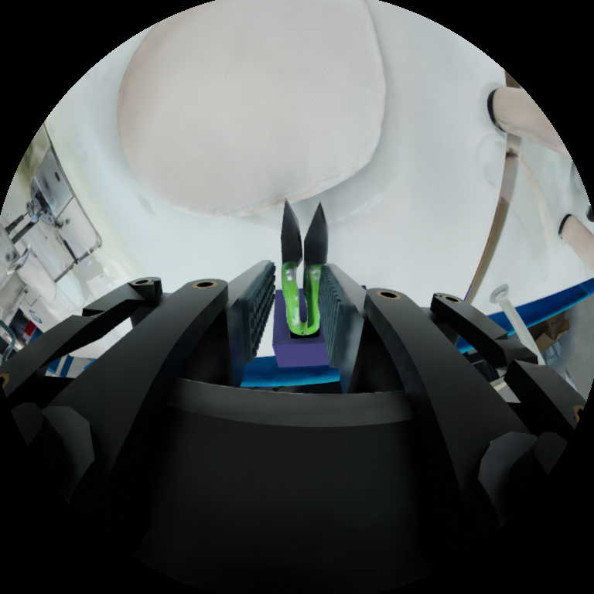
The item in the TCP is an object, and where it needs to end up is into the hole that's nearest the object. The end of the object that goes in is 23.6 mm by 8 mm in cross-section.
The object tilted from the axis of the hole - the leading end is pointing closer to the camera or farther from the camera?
Farther
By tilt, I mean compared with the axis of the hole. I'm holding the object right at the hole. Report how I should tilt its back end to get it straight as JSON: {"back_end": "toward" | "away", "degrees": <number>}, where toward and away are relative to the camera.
{"back_end": "away", "degrees": 4}
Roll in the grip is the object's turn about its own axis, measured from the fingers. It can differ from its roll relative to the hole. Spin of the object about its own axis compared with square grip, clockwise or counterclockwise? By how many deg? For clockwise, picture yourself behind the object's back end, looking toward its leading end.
Counterclockwise, 2 degrees
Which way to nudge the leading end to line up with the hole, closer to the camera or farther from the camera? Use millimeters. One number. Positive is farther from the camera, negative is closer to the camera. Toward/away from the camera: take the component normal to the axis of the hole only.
0.0
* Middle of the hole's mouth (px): [304, 333]
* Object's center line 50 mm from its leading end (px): [302, 288]
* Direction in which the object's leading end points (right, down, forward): [0.05, 0.63, 0.78]
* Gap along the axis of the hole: 3.4 mm
